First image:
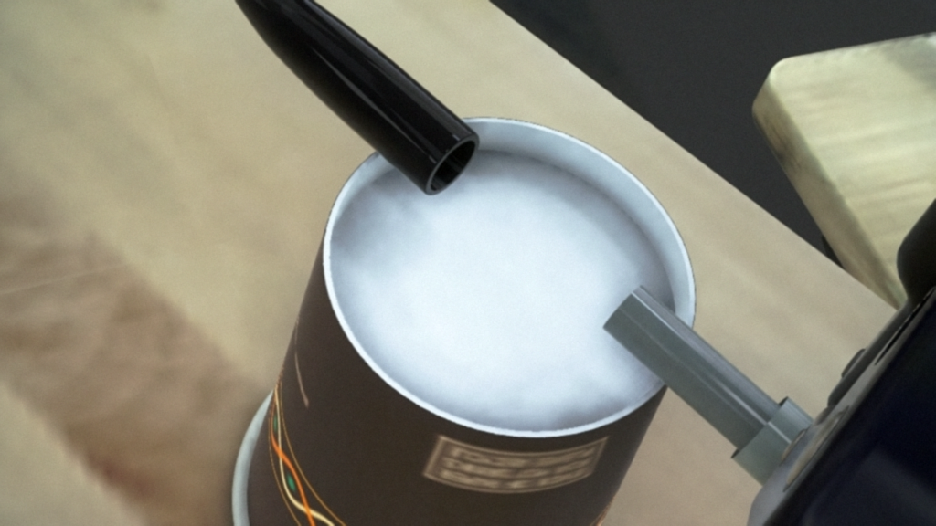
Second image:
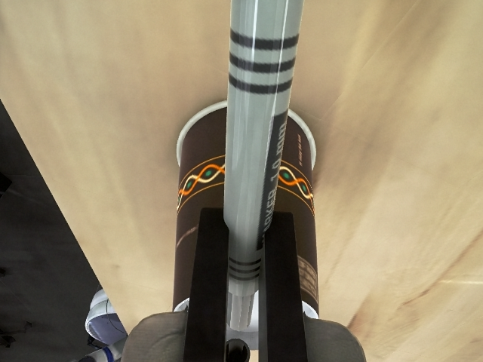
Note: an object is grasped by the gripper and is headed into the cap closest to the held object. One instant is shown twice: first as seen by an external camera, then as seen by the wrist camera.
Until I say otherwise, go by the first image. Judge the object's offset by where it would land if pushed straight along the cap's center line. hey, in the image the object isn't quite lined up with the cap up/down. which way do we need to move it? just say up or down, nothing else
down
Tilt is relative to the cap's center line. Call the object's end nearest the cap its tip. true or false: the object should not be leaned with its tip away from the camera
false
